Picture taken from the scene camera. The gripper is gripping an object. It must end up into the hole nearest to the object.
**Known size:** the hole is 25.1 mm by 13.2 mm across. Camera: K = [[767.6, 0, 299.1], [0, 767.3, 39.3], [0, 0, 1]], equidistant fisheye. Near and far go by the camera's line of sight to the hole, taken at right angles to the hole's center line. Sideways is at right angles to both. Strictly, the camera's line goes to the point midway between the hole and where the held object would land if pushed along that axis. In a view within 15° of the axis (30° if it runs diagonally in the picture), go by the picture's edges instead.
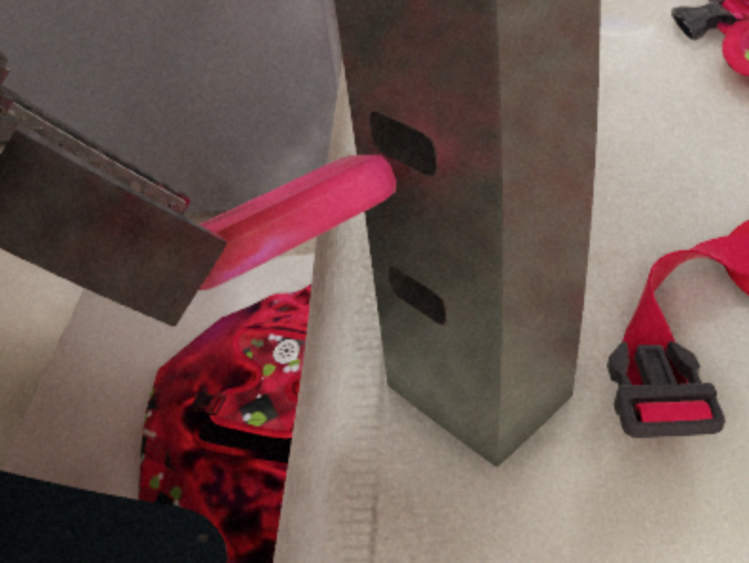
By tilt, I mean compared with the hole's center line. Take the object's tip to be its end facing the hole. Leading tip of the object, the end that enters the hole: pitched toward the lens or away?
Toward the lens
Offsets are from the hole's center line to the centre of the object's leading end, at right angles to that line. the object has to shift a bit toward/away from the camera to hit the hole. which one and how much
toward, 9.5 mm
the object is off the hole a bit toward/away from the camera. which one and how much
away, 9.5 mm
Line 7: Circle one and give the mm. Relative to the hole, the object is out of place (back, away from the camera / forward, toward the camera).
Back, away from the camera, 9.5 mm
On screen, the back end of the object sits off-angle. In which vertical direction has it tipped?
Up
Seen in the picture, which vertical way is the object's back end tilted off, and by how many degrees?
Up, 4°
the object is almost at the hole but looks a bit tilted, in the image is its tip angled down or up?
its tip is angled down.
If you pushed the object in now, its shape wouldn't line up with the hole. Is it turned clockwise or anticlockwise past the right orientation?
It's turned anticlockwise past it.
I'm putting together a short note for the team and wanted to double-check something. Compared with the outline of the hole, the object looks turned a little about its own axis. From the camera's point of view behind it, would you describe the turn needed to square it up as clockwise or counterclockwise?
Clockwise
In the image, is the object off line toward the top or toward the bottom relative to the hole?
Toward the bottom
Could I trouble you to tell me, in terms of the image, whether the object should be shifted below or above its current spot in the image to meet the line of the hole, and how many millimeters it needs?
Above, 2.9 mm
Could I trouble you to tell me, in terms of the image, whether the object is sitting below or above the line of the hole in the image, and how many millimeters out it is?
Below, 2.9 mm
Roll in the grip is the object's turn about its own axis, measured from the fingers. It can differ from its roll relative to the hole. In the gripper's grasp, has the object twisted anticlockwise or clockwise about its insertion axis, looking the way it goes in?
Anticlockwise
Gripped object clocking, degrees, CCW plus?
+12°
